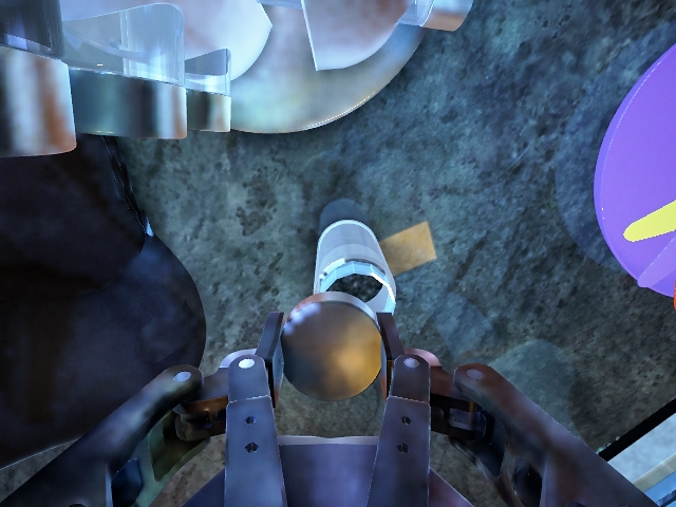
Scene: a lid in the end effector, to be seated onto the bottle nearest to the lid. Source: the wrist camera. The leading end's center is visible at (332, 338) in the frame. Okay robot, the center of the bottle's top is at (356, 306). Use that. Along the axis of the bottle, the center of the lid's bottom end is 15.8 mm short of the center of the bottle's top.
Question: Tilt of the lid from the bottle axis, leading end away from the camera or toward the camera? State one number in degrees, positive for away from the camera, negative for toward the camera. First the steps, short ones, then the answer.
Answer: If it were straight, the lid would be seen about 32° from end-on
It's seen about 22° from end-on
Its tail end leans 32 - 22 = 10° toward the camera, so its leading end points away from the camera
Answer: +10
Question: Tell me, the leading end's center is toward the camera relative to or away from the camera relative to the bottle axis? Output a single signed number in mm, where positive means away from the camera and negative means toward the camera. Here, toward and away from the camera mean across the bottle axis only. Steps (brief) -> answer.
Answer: Leading end at (332, 338), bottle at (356, 306)
Gap along the axis ≈ 15.8 mm
Pushed straight on, it lands at (331, 320)
Its miss has a component of 11.4 px away from the camera
Scale that way ≈ 1.87 px/mm
Offset = 11.4 / 1.87 = 6.1 mm
Answer: +6.1
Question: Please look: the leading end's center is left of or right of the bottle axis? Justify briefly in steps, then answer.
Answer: Leading end at (332, 338), bottle at (356, 306)
Gap along the axis ≈ 15.8 mm
Pushed straight on, it lands at (331, 320)
Its miss has a component of 26.1 px left
Scale that way ≈ 2.09 px/mm
Offset = 26.1 / 2.09 = 12.5 mm
Answer: left
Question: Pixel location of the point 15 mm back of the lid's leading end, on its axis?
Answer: (331, 352)
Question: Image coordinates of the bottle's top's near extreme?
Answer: (354, 270)
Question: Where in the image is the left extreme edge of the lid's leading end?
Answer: (283, 342)
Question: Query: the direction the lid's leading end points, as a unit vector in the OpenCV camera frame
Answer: [-0.01, -0.15, 0.99]
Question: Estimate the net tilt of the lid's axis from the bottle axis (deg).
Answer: 11 deg
